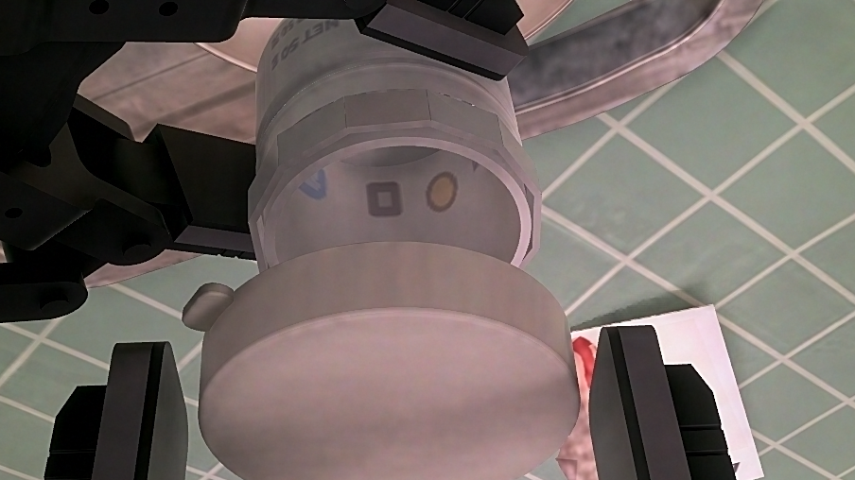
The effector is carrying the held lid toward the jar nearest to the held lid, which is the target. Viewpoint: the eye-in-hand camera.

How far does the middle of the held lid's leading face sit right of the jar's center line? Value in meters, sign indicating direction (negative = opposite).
-0.0050

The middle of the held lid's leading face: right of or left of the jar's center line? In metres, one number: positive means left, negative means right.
0.0050

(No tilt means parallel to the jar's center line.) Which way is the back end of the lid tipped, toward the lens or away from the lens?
Away from the lens

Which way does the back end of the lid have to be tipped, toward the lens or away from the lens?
Toward the lens

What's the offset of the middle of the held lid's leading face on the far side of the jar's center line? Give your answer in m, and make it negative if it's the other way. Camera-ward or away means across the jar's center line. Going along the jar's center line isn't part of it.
-0.0118

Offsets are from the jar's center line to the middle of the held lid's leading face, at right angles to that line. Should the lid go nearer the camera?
No

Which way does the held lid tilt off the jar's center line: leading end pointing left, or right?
right

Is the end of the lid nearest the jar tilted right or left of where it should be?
right
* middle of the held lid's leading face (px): (376, 353)
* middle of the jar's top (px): (399, 242)
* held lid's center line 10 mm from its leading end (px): (379, 412)
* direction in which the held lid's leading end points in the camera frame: [-0.08, -0.82, 0.57]
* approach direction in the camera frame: [-0.11, -0.76, 0.65]

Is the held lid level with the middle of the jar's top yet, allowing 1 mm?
no
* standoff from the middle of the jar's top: 0.0342 m
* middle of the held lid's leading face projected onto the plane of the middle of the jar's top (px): (364, 193)
